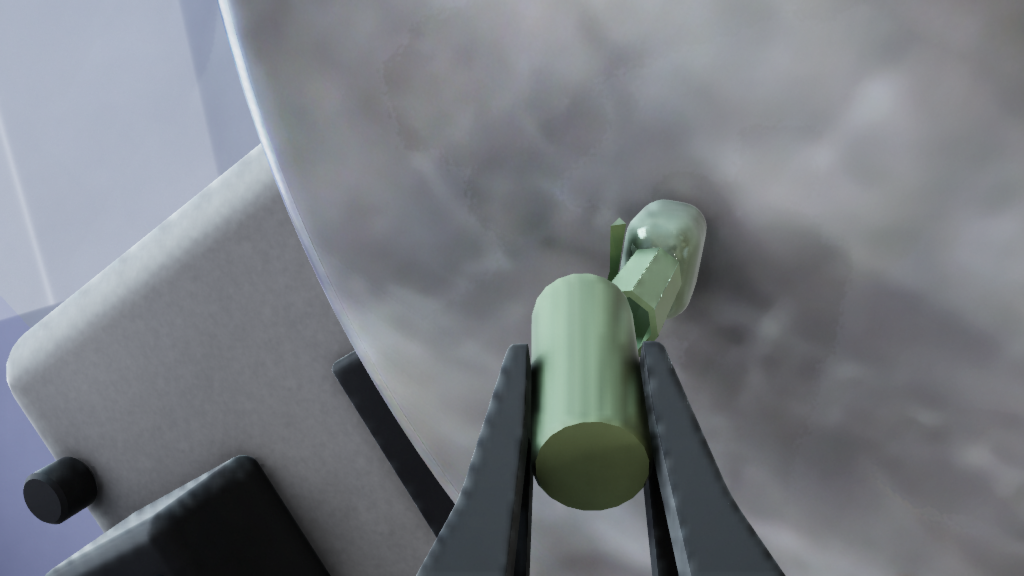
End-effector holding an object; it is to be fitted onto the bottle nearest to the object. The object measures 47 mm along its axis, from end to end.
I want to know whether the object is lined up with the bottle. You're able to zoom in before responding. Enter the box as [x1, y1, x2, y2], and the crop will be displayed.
[390, 190, 690, 490]
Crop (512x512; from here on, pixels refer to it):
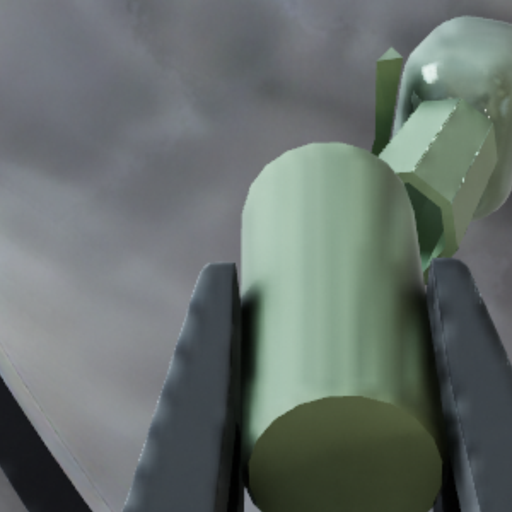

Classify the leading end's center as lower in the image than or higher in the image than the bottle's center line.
higher

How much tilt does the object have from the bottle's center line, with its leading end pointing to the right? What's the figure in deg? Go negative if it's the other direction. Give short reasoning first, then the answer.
Leading end at (327, 217)
30 mm back along its center line: (337, 361)
If it were straight, that would be at (256, 307)
The difference has a component of 78.1 px to the right
At about 9.75 px/mm, that's 78.1 / 9.75 = 8.0 mm
Its tail end leans asin(8.0 / 30) = 15° that way, so its leading end points to the left
Final answer: -15

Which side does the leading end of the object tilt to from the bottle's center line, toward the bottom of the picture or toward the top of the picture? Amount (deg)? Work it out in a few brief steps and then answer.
Leading end at (327, 217)
30 mm back along its center line: (337, 361)
If it were straight, that would be at (256, 307)
The difference has a component of 50.3 px toward the bottom of the picture
At about 9.21 px/mm, that's 50.3 / 9.21 = 5.5 mm
Its tail end leans asin(5.5 / 30) = 11° that way, so its leading end points toward the top of the picture
Final answer: 11 degrees up
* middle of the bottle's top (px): (395, 230)
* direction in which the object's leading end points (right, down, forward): [0.05, -0.45, 0.89]
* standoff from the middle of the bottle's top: 7.5 mm
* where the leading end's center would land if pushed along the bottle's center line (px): (340, 199)
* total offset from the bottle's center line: 7.8 mm
